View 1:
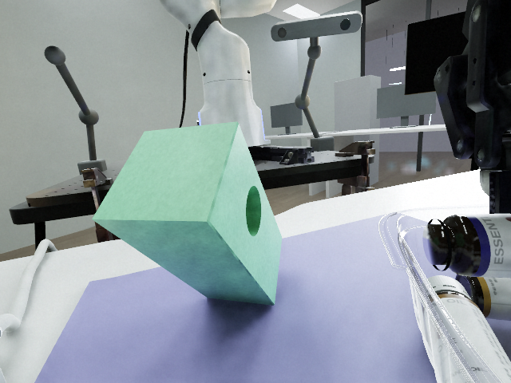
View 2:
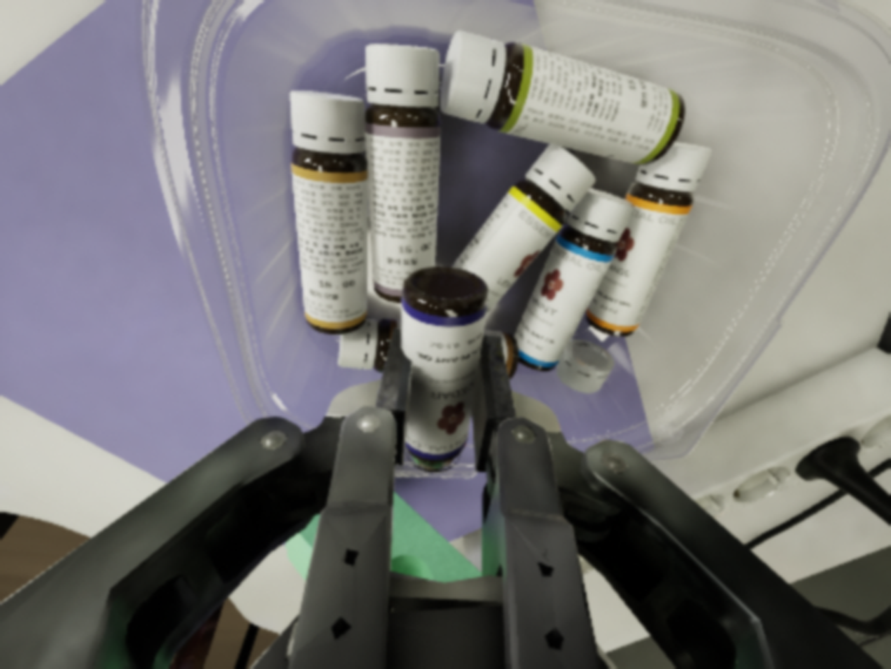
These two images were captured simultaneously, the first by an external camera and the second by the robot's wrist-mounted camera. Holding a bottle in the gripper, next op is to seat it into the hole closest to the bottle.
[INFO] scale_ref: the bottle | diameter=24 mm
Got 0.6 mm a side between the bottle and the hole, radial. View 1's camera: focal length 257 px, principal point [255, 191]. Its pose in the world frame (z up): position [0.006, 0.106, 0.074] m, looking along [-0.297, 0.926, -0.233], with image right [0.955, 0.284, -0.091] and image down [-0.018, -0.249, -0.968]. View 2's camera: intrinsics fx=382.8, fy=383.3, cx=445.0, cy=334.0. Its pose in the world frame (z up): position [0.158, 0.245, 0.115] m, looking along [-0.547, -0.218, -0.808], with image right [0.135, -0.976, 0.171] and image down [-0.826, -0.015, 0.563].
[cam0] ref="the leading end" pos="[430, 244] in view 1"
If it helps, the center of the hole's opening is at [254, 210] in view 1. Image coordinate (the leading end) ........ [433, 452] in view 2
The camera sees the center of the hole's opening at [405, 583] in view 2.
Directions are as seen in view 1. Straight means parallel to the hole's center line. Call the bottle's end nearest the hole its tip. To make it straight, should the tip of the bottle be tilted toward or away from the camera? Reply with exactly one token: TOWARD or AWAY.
AWAY

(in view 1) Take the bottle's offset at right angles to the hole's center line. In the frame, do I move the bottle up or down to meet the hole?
up
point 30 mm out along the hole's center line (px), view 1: [315, 211]
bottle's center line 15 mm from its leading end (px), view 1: [473, 244]
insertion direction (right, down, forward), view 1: [-0.95, 0.02, 0.30]
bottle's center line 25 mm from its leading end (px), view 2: [437, 403]
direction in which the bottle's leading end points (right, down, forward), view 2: [-0.07, 0.83, 0.56]
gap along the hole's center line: 75.3 mm
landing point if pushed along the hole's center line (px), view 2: [414, 555]
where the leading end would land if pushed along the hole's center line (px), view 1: [253, 237]
